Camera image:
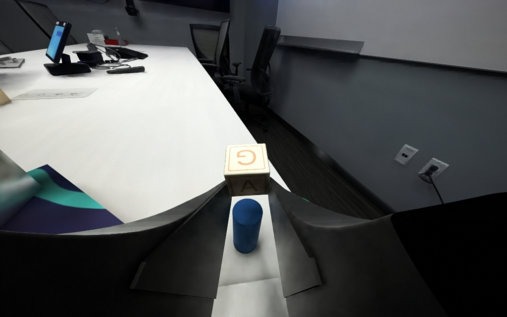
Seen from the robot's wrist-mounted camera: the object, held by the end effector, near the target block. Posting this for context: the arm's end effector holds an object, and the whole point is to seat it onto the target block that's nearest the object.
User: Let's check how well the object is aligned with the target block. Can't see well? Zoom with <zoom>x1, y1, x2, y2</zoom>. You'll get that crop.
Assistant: <zoom>190, 150, 300, 260</zoom>
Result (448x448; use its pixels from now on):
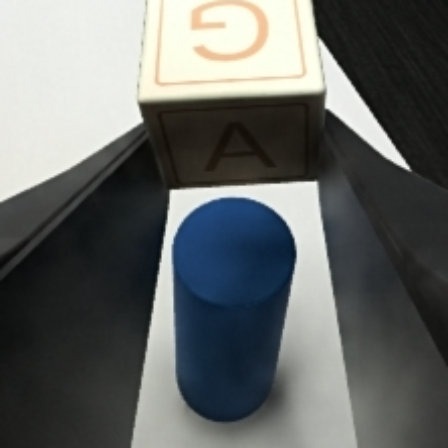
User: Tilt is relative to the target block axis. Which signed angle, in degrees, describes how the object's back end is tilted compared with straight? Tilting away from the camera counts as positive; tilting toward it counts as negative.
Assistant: -10°
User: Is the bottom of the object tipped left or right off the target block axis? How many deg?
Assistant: 5° right
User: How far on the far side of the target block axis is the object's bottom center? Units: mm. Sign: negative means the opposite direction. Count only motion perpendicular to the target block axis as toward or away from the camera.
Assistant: 6.0
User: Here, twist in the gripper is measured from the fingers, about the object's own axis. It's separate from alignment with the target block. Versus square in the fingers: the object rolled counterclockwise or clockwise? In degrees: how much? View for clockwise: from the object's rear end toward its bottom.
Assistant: 2° counterclockwise
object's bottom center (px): [240, 126]
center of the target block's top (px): [234, 246]
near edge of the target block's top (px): [230, 307]
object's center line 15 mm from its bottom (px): [237, 81]
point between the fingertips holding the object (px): [236, 127]
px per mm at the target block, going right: 4.4
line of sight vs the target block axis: 33°
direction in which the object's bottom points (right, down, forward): [0.02, 0.67, 0.74]
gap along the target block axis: 32.9 mm
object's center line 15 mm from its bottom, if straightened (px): [244, 71]
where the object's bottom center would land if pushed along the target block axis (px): [233, 223]
